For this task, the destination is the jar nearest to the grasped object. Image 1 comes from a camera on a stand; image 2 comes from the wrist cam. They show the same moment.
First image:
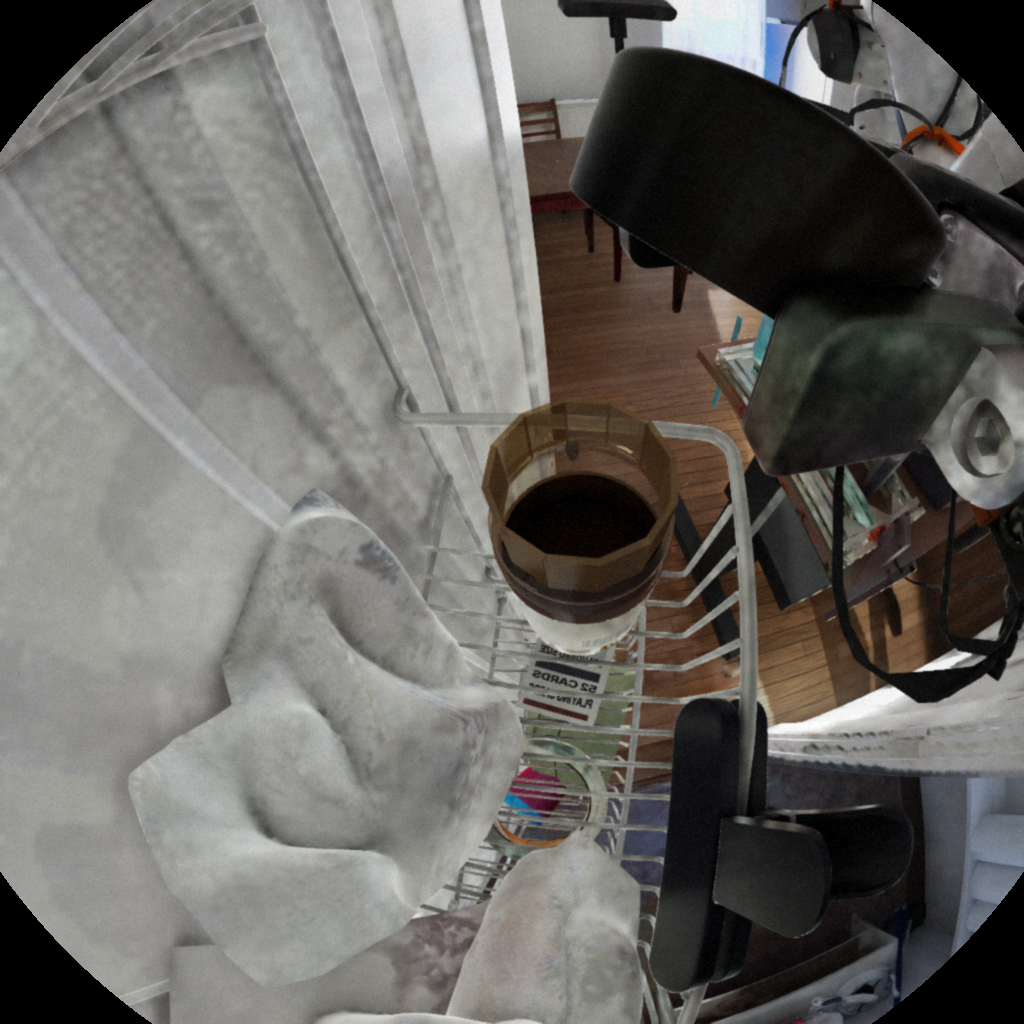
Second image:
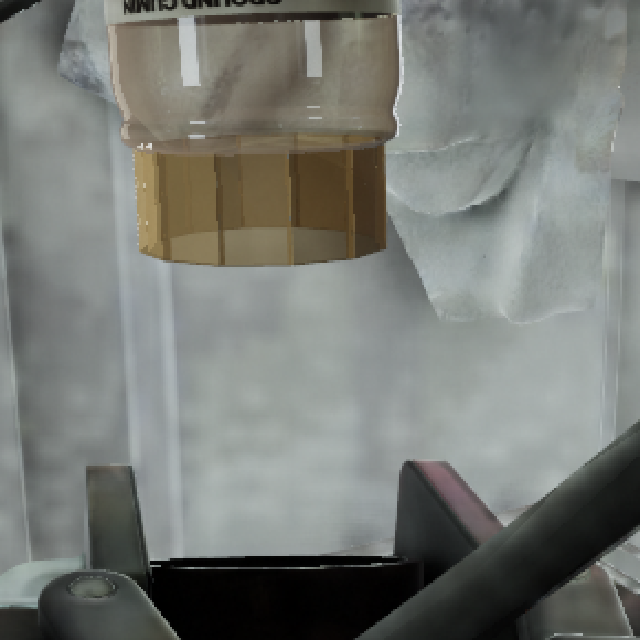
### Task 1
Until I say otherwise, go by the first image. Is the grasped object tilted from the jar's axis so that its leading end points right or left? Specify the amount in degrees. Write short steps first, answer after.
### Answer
Leading end at (729, 249)
10 mm back along its center line: (762, 187)
If it were straight, that would be at (741, 182)
The difference has a component of 25.5 px right
At about 8.0 px/mm, that's 25.5 / 8.0 = 3.2 mm
Its rear end leans asin(3.2 / 10) = 19° that way, so its leading end points left
Answer: Left, 19 degrees
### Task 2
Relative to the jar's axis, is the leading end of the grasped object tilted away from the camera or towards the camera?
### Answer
Towards
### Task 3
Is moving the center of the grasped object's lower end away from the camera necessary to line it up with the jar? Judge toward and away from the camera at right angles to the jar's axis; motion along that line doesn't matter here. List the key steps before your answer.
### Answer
The first image: leading end at (729, 249), jar at (581, 471)
The second image: leading end at (273, 561), jar at (264, 245)
Let g be the gap along the axis, d the offset away from the first image's camera, and s the offset to the right in the first image
s ≈ 18.7 mm
In the first image it looks 29.6 mm out along the axis: 0.53 g + 0.83 d - 0.18 s = 29.6
In the second image it looks 45.9 mm out along the axis: 0.99 g + 0.09 d + 0.13 s = 45.9
Solving: g = 42.8 mm, d = 12.4 mm
Answer: No
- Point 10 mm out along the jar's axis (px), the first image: (580, 440)
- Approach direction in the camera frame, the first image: [0.14, 0.45, 0.88]
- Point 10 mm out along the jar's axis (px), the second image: (267, 308)
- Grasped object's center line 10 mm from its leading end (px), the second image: (273, 629)
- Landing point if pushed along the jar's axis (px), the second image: (267, 270)
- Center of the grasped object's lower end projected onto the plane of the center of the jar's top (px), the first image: (682, 439)
